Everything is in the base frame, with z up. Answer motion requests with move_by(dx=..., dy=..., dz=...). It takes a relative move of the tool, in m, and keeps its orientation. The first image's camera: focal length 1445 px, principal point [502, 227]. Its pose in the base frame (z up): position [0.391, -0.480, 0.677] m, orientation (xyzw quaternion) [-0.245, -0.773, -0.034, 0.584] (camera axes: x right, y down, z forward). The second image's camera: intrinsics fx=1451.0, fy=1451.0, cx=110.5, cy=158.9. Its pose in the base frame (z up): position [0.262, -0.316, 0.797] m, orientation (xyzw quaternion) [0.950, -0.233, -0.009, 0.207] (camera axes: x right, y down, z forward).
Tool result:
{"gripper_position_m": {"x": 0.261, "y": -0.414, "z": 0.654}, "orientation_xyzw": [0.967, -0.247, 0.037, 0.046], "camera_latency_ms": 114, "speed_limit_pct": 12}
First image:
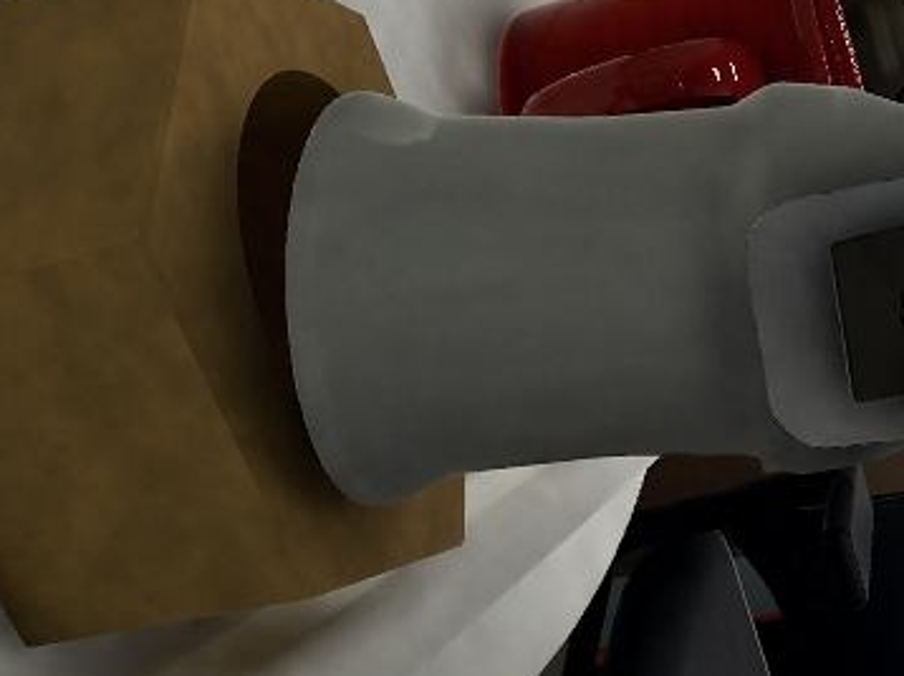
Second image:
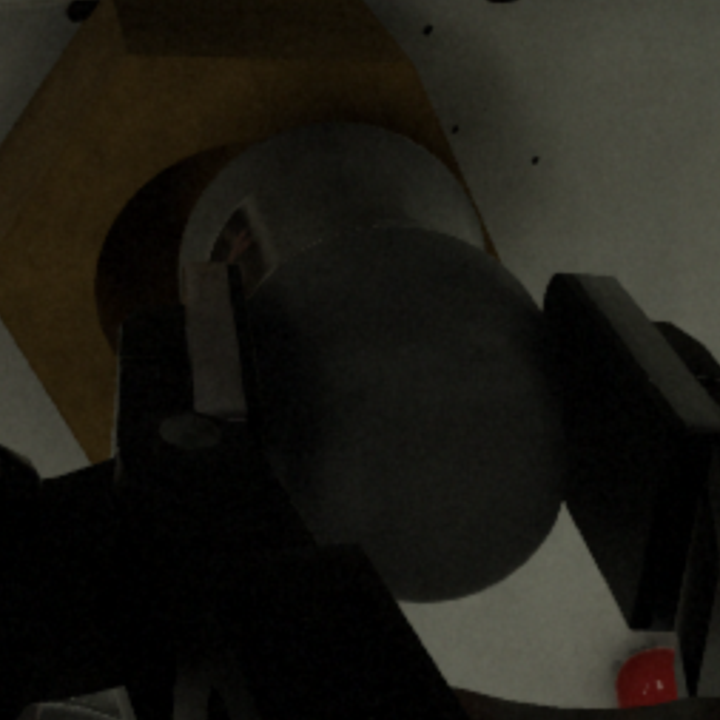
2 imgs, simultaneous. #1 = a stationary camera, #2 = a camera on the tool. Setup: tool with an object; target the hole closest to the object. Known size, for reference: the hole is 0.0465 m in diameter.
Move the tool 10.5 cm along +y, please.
move_by(dx=0.000, dy=0.105, dz=0.000)
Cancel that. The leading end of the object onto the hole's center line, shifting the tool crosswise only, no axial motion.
move_by(dx=-0.012, dy=0.000, dz=0.000)
